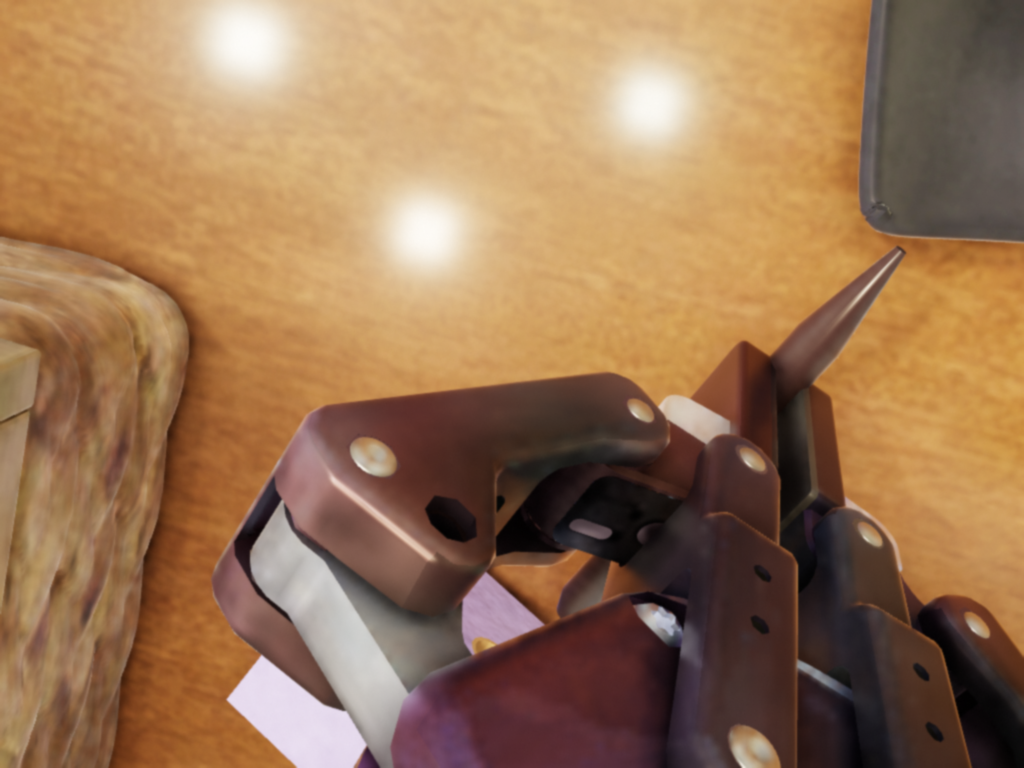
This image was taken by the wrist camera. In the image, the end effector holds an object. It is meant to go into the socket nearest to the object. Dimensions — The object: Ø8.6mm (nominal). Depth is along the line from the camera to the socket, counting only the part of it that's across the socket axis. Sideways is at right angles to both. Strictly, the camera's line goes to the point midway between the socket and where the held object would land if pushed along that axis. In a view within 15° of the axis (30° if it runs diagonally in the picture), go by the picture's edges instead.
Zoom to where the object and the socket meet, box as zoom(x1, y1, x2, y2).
zoom(440, 550, 650, 760)
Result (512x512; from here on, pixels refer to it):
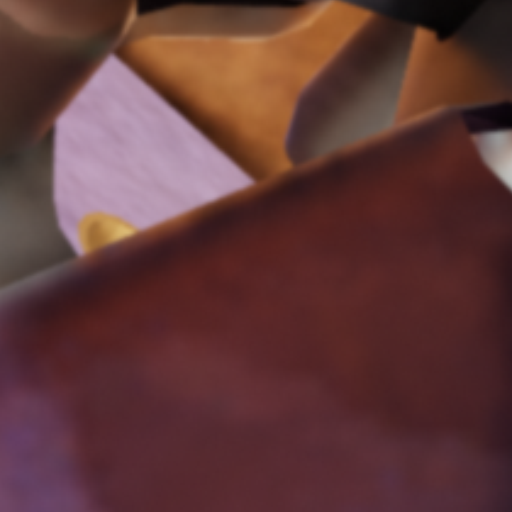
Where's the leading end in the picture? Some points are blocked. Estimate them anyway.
(309, 155)
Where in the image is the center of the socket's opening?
(130, 262)
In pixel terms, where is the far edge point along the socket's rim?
(148, 243)
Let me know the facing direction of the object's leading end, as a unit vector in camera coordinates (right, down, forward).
[-0.51, 0.69, 0.52]
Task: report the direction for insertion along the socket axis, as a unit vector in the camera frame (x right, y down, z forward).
[-0.60, 0.75, 0.28]
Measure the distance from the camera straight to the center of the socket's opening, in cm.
23.5 cm
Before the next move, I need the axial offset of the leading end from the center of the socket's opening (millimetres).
16.9 mm
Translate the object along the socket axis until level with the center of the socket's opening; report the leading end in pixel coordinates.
(192, 286)
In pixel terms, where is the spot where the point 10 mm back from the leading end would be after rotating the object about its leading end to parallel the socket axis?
(382, 75)
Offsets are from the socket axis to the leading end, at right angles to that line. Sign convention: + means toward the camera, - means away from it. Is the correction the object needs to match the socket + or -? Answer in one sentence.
The correction is +.
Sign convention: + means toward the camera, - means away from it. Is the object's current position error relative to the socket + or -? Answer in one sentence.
The error is -.
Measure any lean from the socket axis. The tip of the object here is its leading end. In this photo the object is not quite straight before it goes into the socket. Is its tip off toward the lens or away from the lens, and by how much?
Away from the lens, 15°
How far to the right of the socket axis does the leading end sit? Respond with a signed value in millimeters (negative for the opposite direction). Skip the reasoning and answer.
+5.4
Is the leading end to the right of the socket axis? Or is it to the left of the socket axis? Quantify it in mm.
right, 5.4 mm
